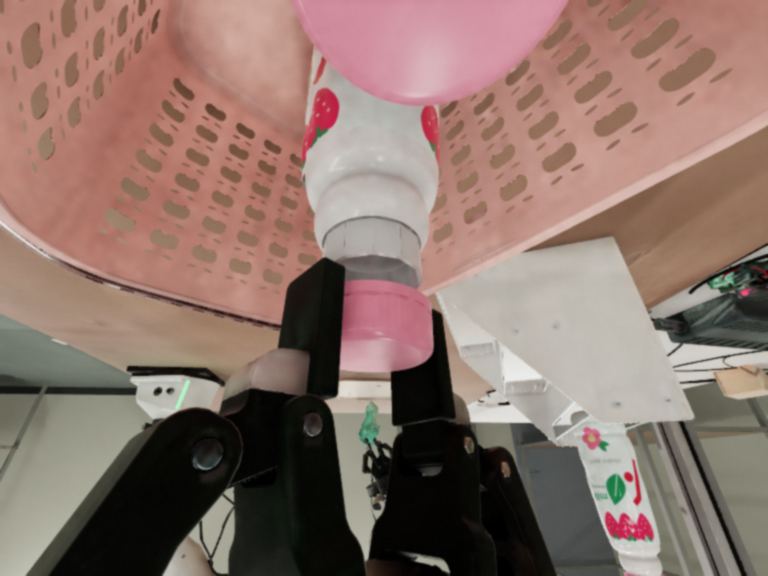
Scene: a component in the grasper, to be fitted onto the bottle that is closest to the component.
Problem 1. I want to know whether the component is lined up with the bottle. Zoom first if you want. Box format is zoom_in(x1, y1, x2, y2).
zoom_in(270, 230, 490, 450)
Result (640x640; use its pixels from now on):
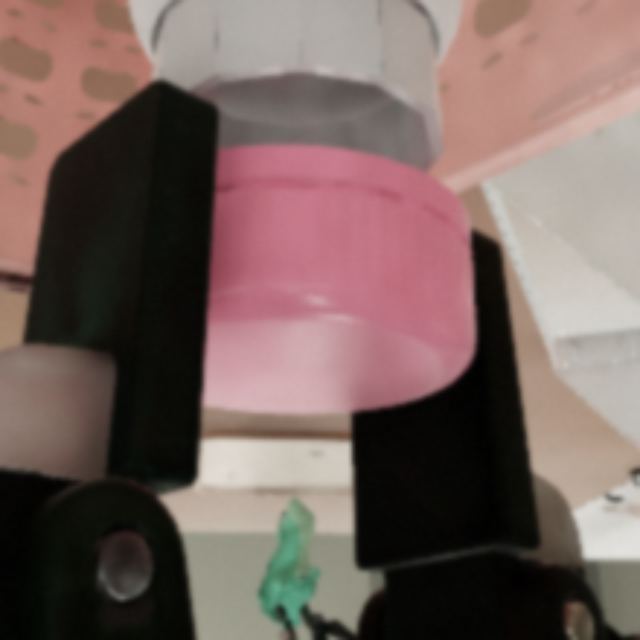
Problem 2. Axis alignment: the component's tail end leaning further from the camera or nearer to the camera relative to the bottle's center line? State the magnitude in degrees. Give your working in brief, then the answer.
Leading end at (293, 232)
10 mm back along its center line: (291, 315)
If it were straight, that would be at (292, 314)
The difference has a component of 0.5 px further from the camera
At about 3.28 px/mm, that's 0.5 / 3.28 = 0.2 mm
Its tail end leans asin(0.2 / 10) = 1° that way, so its leading end points nearer to the camera
So: Further, 1°
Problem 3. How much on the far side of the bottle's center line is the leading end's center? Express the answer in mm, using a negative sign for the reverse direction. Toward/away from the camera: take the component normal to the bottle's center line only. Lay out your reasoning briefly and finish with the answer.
Leading end at (293, 232), bottle at (296, 152)
Gap along the axis ≈ 8.7 mm
Pushed straight on, it lands at (294, 166)
Its miss has a component of 14.8 px further from the camera
Scale that way ≈ 4.27 px/mm
Offset = 14.8 / 4.27 = 3.5 mm
So: +3.5
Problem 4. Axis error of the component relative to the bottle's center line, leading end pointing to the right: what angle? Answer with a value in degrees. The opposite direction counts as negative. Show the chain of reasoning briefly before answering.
Leading end at (293, 232)
10 mm back along its center line: (291, 315)
If it were straight, that would be at (292, 314)
The difference has a component of 1.7 px to the left
At about 9.12 px/mm, that's 1.7 / 9.12 = 0.2 mm
Its tail end leans asin(0.2 / 10) = 1° that way, so its leading end points to the right
So: +1
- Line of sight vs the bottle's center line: 59°
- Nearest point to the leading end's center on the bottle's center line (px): (295, 218)
